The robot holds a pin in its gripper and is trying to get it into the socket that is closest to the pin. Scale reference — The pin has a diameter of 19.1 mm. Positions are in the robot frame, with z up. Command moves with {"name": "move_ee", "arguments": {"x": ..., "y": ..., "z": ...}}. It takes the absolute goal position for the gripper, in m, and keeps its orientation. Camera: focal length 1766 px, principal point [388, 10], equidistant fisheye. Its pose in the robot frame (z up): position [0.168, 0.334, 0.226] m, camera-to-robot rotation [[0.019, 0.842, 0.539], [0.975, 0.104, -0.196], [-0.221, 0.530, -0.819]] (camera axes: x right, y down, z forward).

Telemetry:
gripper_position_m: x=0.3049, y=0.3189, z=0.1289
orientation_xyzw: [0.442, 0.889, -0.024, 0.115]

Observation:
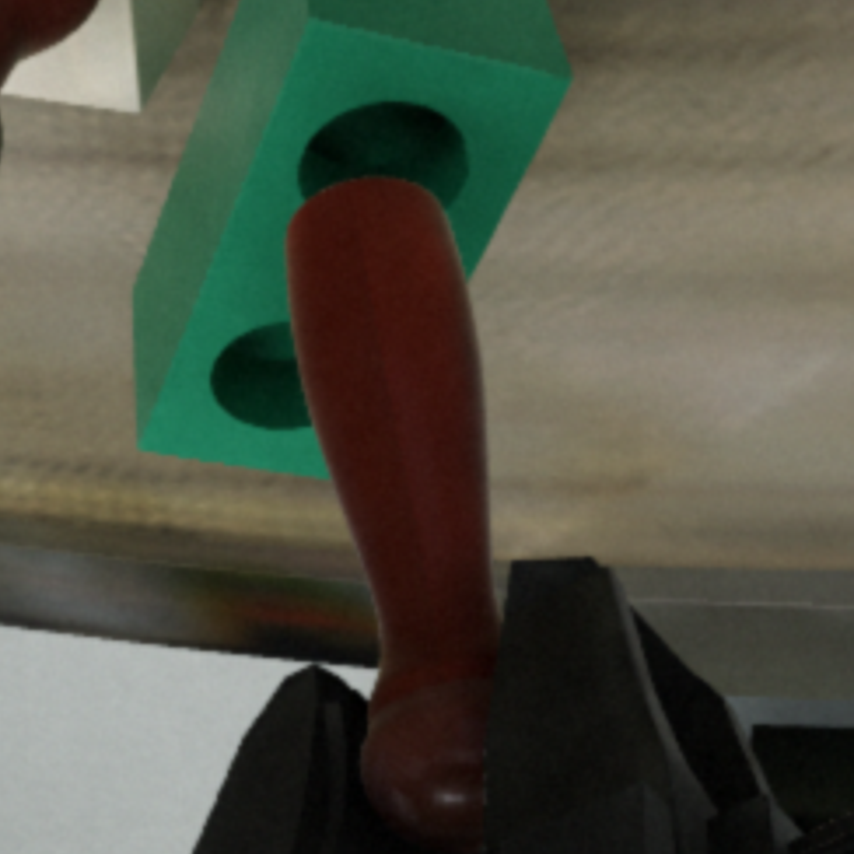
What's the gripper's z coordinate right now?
0.1289
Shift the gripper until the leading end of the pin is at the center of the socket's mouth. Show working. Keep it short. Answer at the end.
Now at x=0.3049, y=0.3189, z=0.1289
Move by x=0.0013, y=-0.0007, z=-0.0122
x: 0.3049 + 0.0013 = 0.3062
y: 0.3189 - 0.0007 = 0.3182
z: 0.1289 - 0.0122 = 0.1167
So: {"name": "move_ee", "arguments": {"x": 0.3062, "y": 0.3182, "z": 0.1167}}
